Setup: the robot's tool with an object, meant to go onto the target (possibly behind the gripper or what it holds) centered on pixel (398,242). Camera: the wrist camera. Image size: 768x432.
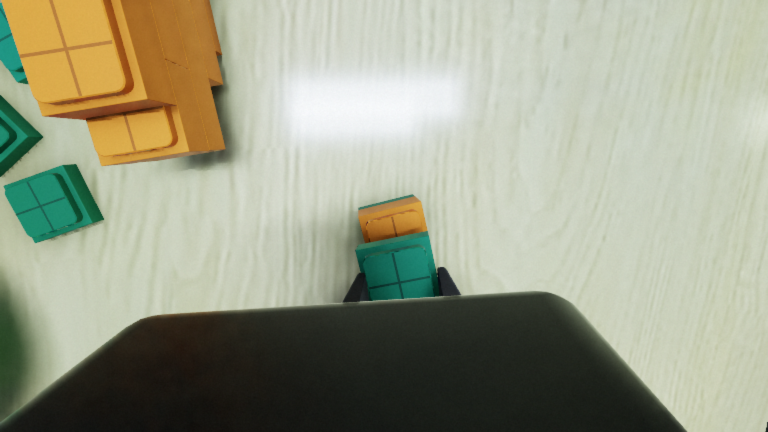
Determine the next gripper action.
Swing the object's back end 6.8° to the right and 2.8° further from the camera, pivoting on its leading end. Shift the object 3.8 mm to the right and 8.9 mm nearer to the camera. Then push it straight on.
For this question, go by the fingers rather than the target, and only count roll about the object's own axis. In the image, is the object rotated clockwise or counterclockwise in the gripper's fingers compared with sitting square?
counterclockwise
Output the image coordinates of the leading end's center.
(400, 271)
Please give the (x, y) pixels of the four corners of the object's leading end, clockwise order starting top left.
(357, 244), (427, 230), (441, 297), (373, 310)
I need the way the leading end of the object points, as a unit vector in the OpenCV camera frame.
[0.06, -0.18, 0.98]
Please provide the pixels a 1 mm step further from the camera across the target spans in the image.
2.0
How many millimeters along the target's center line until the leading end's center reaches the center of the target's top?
15.0 mm
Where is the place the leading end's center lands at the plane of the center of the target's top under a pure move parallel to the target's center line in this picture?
(396, 261)
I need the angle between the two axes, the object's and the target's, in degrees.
7.3°
